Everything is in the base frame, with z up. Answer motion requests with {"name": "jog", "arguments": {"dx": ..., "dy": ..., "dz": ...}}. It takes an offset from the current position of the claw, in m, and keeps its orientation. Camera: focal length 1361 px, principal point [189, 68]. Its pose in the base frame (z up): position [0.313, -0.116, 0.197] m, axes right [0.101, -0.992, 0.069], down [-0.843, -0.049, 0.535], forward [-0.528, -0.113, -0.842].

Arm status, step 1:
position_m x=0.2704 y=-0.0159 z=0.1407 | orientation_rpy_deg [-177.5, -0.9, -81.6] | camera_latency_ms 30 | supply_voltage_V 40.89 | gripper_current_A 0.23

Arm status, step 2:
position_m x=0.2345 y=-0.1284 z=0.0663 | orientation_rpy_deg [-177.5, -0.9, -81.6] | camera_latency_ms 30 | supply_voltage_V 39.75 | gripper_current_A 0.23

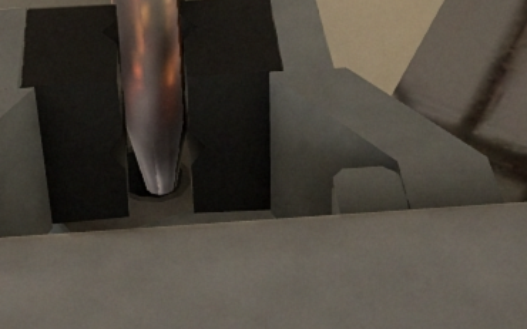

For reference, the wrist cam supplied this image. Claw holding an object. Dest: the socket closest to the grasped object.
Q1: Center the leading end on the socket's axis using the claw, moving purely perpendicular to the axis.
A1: {"name": "jog", "arguments": {"dx": 0.0000, "dy": 0.0009, "dz": -0.0096}}
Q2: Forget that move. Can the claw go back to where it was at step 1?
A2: {"name": "jog", "arguments": {"dx": 0.0359, "dy": 0.1125, "dz": 0.0744}}
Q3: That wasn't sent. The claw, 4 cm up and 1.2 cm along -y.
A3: {"name": "jog", "arguments": {"dx": 0.0000, "dy": -0.0120, "dz": 0.0400}}
